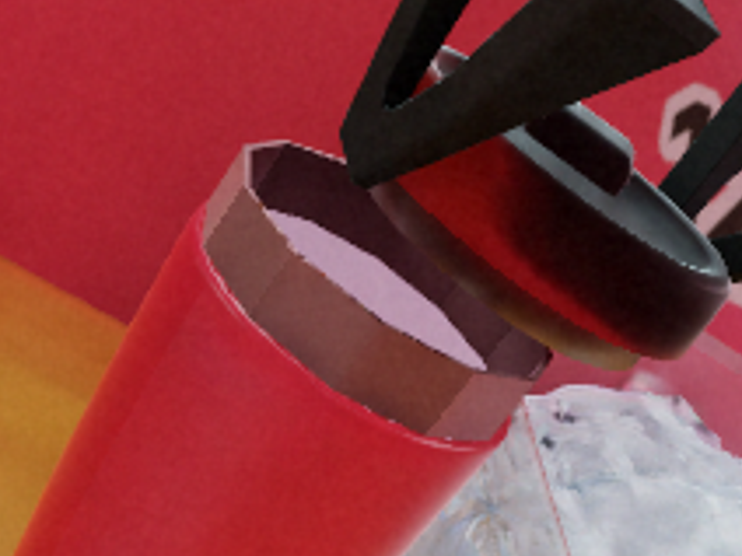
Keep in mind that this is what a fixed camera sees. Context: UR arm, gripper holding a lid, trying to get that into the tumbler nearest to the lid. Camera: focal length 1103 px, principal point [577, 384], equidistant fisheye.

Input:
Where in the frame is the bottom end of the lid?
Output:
[502, 257]
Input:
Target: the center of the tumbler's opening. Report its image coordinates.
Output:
[400, 253]
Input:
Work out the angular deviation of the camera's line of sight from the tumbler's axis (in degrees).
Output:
72.1°
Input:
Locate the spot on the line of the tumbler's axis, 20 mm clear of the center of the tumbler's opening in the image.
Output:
[457, 176]
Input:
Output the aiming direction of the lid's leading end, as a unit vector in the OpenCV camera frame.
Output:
[-0.60, 0.74, 0.30]
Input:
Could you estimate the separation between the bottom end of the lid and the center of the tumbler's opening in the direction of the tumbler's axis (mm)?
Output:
9.6 mm
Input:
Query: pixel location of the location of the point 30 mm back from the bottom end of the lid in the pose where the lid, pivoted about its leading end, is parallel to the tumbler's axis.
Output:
[589, 145]
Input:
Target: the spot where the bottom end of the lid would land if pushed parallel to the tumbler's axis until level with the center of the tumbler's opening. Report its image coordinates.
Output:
[475, 292]
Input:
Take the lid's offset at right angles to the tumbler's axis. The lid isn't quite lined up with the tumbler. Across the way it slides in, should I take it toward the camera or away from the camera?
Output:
toward
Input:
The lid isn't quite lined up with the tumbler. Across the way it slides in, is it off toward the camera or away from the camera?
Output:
away
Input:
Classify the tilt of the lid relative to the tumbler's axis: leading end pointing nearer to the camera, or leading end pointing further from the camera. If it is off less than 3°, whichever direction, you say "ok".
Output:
ok
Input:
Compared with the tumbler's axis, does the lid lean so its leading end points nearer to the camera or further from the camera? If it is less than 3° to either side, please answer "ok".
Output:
ok
